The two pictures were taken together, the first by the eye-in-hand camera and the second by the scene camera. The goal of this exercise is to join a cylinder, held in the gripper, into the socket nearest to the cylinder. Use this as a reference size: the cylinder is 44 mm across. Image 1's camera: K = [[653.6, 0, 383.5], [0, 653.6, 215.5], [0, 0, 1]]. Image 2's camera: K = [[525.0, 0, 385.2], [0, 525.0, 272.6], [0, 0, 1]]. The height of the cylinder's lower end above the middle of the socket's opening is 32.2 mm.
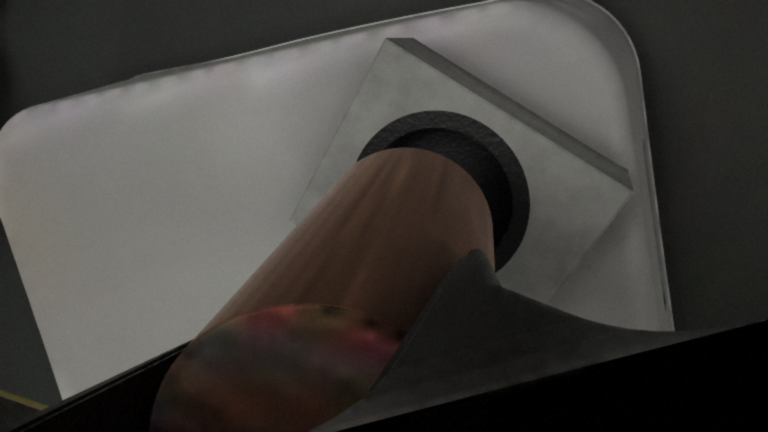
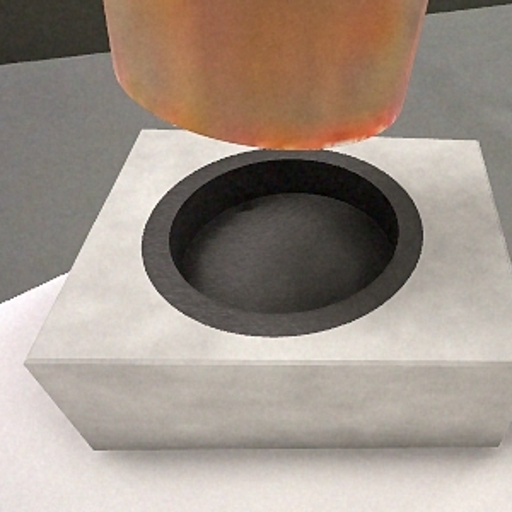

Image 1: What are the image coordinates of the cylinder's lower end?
(406, 230)

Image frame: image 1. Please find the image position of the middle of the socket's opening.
(436, 203)

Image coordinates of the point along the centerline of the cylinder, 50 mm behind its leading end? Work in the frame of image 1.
(377, 312)

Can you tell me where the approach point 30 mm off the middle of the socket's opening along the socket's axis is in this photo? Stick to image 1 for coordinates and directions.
(410, 229)

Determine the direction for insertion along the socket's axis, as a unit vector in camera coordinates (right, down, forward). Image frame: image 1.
[0.29, -0.25, 0.92]

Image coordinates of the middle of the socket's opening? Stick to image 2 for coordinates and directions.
(287, 225)

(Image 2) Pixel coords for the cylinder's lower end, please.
(267, 75)

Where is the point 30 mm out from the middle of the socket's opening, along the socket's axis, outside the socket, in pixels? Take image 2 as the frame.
(272, 88)

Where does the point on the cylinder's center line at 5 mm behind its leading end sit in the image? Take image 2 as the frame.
(269, 43)

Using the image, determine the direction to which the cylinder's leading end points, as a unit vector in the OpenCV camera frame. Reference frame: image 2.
[-0.20, 0.71, 0.68]

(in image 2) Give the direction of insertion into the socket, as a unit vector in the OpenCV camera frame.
[-0.06, 0.68, 0.73]

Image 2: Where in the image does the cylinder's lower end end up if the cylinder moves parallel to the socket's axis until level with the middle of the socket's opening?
(284, 225)

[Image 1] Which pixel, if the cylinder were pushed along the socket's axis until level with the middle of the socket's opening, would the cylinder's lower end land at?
(434, 201)

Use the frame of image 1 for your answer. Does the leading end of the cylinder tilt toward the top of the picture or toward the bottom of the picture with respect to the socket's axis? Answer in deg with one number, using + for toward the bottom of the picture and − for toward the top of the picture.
-1

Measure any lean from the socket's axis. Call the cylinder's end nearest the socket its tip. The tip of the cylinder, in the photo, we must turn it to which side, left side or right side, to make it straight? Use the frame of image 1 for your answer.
right
